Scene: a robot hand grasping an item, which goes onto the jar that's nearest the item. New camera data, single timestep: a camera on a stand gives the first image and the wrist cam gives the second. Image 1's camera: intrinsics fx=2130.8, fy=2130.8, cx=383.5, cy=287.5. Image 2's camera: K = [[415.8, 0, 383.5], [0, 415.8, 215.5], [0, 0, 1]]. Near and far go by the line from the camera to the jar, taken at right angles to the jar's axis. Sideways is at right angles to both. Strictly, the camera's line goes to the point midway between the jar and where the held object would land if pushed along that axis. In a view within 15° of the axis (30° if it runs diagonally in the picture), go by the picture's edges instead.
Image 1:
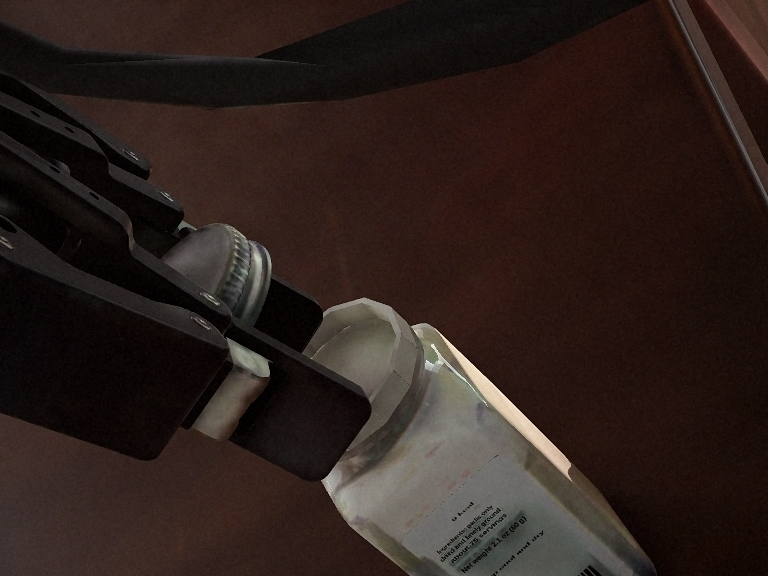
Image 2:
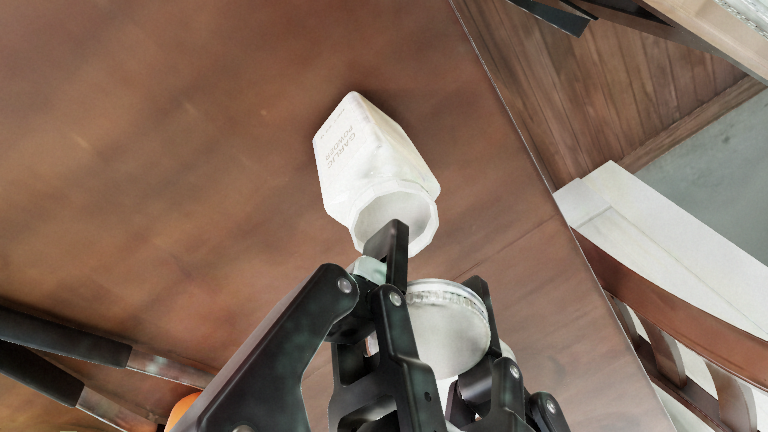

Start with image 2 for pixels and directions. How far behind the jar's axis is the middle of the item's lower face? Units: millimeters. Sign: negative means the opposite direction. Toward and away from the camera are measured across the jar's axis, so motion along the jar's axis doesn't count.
15.8
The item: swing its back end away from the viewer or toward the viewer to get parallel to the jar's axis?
away
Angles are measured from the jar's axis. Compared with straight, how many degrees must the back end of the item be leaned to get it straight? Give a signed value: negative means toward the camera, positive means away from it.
+5.7°
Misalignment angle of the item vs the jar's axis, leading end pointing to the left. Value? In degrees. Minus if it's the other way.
-10.5
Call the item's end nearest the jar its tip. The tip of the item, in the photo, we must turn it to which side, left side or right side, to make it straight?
left
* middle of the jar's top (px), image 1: (331, 368)
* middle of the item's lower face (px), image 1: (201, 332)
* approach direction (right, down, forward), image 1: [0.58, 0.56, 0.59]
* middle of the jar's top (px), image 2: (395, 227)
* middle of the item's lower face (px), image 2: (426, 323)
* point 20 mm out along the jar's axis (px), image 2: (407, 257)
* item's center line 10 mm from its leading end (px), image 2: (429, 345)
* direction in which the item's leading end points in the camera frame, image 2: [-0.01, -0.54, 0.84]
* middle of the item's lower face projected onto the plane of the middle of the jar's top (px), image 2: (400, 255)
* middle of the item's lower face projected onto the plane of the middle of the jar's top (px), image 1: (314, 429)
